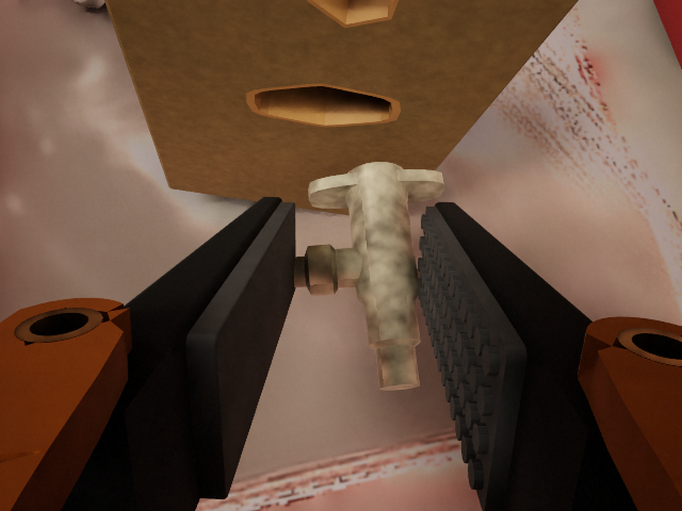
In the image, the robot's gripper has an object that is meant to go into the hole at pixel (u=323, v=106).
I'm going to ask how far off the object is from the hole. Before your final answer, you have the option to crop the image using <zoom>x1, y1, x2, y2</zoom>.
<zoom>150, 30, 560, 440</zoom>
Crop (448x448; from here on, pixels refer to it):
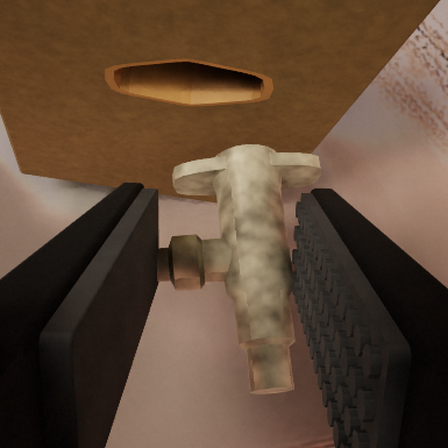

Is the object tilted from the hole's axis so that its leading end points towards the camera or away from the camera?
Away

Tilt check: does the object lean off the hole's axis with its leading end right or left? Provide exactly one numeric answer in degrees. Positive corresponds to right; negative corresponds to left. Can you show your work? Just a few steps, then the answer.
Leading end at (245, 163)
30 mm back along its center line: (260, 292)
If it were straight, that would be at (235, 295)
The difference has a component of 23.4 px right
At about 4.9 px/mm, that's 23.4 / 4.9 = 4.8 mm
Its tail end leans asin(4.8 / 30) = 9° that way, so its leading end points left
=> -9

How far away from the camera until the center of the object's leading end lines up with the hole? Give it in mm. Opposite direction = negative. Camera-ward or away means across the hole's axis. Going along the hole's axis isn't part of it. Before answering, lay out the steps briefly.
Leading end at (245, 163), hole at (188, 84)
Gap along the axis ≈ 15.7 mm
Pushed straight in, it lands at (249, 101)
Its miss has a component of 11.4 px away from the camera
Scale that way ≈ 2.48 px/mm
Offset = 11.4 / 2.48 = 4.6 mm
=> -4.6
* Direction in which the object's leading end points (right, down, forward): [-0.08, -0.92, 0.37]
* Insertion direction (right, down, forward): [0.08, -0.95, 0.29]
